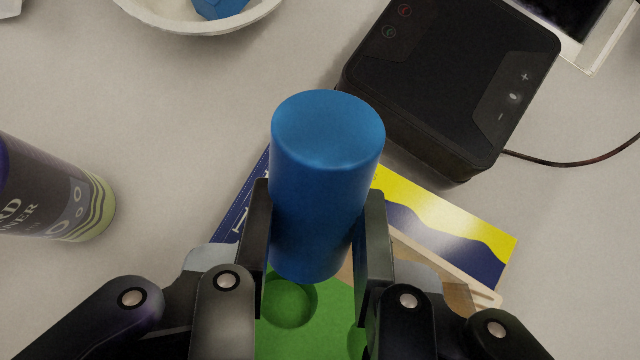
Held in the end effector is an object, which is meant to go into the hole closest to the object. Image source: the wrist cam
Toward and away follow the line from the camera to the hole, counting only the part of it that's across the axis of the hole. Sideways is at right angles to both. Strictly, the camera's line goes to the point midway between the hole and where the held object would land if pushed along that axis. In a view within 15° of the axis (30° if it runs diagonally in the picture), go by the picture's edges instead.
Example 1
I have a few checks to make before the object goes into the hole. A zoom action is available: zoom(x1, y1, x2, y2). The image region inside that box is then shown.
zoom(140, 0, 500, 360)
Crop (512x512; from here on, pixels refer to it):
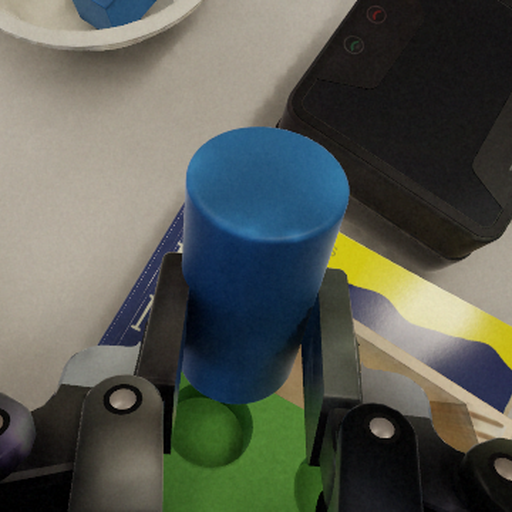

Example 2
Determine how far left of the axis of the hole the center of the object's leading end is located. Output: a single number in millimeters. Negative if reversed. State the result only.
+2

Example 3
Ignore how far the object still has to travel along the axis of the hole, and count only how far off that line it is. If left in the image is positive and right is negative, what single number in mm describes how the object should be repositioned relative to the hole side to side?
-2 mm

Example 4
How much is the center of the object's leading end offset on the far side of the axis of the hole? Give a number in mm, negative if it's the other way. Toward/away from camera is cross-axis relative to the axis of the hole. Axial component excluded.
-9

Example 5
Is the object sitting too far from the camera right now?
No

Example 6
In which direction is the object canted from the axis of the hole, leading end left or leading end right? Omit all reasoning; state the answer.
right

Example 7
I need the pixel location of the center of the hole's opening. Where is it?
[209, 422]

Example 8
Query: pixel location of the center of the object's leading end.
[236, 352]

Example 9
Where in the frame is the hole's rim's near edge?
[189, 462]

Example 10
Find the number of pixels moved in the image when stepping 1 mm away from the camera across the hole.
2.8

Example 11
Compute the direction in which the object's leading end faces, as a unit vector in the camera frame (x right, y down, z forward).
[-0.12, 0.64, 0.76]

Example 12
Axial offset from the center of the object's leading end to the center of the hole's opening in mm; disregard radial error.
61 mm

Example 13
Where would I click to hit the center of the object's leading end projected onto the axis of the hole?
[257, 329]
